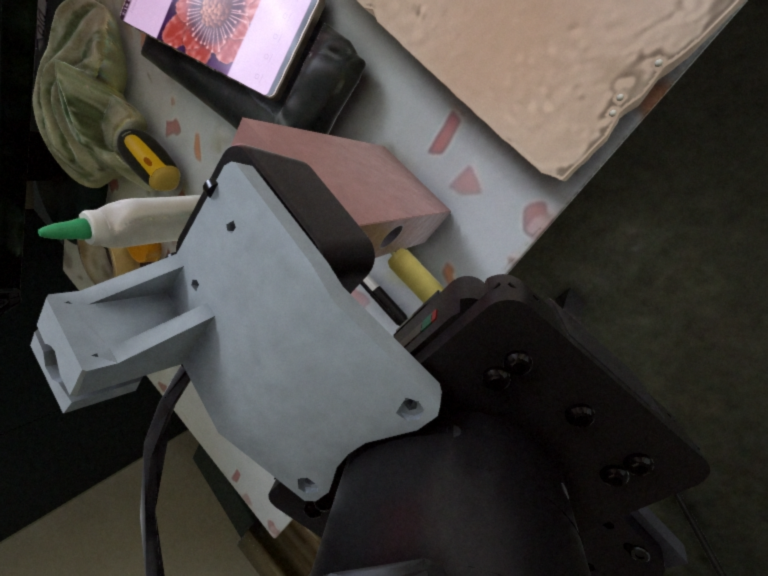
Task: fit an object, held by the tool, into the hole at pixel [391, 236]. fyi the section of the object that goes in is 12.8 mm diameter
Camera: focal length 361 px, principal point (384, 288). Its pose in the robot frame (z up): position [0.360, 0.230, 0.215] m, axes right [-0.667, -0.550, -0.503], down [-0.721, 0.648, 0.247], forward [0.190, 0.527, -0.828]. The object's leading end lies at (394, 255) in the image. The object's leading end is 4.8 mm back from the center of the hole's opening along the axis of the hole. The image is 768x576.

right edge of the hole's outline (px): (402, 226)
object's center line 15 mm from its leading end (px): (415, 276)
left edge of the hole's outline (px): (380, 247)
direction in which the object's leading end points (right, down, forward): [-0.68, -0.72, 0.11]
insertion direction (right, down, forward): [-0.67, -0.72, 0.19]
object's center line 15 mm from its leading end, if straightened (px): (414, 276)
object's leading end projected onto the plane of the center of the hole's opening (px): (388, 248)

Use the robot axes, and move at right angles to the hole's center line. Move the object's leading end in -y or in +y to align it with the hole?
-y

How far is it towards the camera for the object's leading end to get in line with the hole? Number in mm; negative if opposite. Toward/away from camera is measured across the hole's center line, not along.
11.4

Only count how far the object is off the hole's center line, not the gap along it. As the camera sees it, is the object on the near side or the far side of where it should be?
the far side

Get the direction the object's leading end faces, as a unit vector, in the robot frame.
[1.00, -0.03, 0.07]

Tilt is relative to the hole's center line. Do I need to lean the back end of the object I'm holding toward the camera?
Yes.

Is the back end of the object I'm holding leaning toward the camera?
No.
